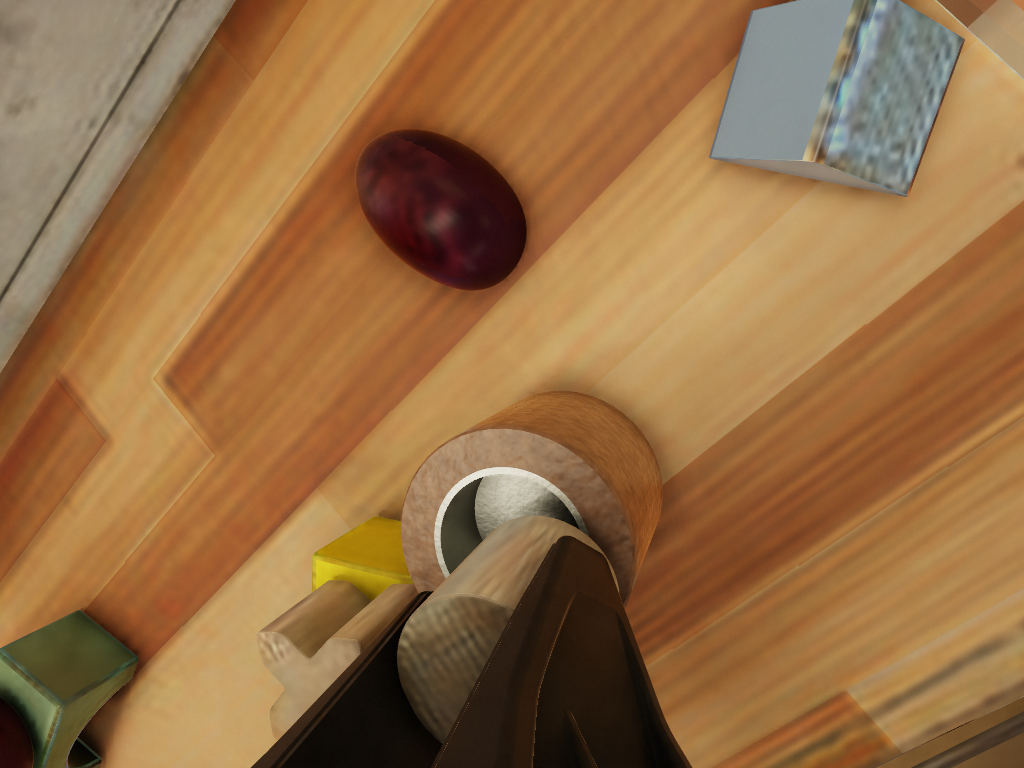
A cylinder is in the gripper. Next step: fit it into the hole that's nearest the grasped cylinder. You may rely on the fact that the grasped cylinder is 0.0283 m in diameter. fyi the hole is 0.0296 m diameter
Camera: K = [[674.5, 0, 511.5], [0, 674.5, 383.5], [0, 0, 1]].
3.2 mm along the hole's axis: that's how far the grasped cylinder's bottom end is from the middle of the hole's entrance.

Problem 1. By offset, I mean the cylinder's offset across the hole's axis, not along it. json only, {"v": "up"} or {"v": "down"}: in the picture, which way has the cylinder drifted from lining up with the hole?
{"v": "down"}
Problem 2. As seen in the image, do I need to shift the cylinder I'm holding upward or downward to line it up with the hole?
upward
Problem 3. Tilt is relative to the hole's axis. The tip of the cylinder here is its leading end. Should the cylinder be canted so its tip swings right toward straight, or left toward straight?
Left
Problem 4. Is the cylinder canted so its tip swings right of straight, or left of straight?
Right
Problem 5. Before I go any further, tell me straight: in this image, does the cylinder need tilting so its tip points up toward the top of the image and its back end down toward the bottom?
No
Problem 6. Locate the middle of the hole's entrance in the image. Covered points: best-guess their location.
[509, 548]
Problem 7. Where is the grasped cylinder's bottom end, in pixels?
[545, 586]
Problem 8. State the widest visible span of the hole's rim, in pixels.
155 px
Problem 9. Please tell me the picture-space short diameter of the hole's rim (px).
134 px
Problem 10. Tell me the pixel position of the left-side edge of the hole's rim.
[440, 538]
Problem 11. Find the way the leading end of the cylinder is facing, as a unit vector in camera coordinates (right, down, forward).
[0.36, -0.20, 0.91]
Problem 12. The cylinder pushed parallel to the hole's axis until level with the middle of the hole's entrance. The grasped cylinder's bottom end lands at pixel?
[550, 578]
